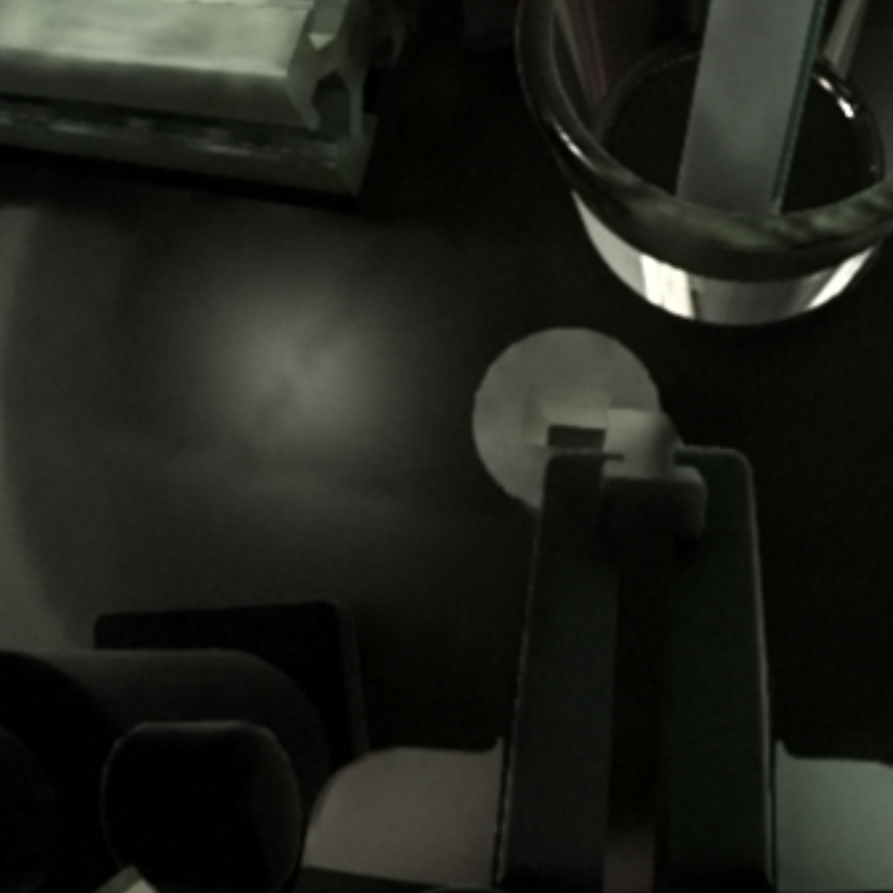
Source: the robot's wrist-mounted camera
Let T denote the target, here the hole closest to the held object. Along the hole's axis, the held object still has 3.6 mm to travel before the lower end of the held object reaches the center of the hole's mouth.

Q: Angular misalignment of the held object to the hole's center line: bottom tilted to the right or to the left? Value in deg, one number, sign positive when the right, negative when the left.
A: -2.3
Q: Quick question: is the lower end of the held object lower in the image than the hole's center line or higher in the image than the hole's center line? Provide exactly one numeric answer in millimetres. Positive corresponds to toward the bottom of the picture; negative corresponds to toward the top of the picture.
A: 1.9
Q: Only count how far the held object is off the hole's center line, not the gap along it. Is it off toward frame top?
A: No
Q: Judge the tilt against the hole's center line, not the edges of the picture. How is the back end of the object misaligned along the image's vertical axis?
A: Tilted down
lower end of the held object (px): [636, 426]
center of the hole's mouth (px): [565, 417]
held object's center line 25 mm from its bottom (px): [641, 451]
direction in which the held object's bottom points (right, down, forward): [0.00, 0.08, 1.00]
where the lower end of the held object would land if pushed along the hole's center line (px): [637, 431]
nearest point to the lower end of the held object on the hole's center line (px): [563, 412]
